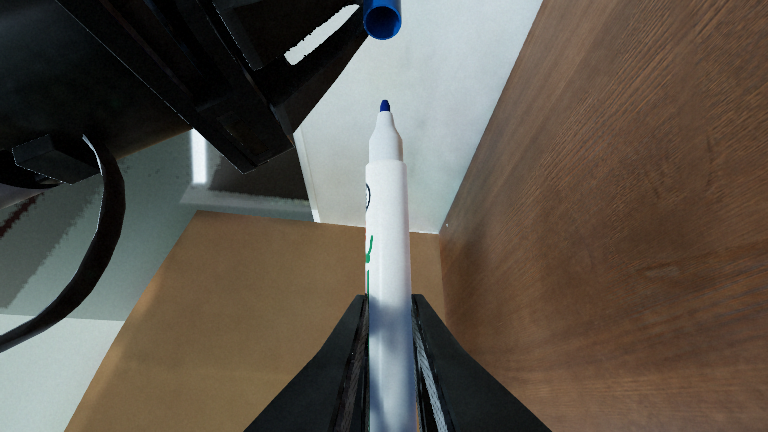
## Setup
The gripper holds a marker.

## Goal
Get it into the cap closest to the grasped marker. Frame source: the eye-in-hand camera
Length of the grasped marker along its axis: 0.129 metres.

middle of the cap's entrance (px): (382, 23)
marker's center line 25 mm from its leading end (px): (386, 160)
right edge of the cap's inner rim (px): (399, 23)
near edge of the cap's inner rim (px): (382, 6)
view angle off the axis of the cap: 39 degrees
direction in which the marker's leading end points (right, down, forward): [-0.02, -0.98, 0.18]
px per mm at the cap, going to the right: 2.5
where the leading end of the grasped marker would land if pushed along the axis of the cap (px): (384, 39)
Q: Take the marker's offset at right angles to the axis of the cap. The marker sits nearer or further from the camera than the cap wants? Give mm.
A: Further, 7 mm.
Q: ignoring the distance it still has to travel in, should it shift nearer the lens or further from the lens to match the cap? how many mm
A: nearer the lens, 7 mm
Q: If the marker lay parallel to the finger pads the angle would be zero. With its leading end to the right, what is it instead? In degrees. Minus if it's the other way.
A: 0
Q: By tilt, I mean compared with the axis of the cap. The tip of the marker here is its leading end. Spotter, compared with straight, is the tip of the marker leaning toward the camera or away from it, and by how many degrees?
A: Toward the camera, 6°
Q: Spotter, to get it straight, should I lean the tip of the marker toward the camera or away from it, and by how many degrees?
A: Away from the camera, 6°
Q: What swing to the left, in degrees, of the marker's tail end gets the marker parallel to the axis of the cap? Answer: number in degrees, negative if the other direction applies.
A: 1
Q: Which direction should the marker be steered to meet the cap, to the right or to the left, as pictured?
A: It should be steered to the left.
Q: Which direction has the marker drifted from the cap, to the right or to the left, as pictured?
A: It has drifted to the right.
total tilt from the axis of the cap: 6 degrees
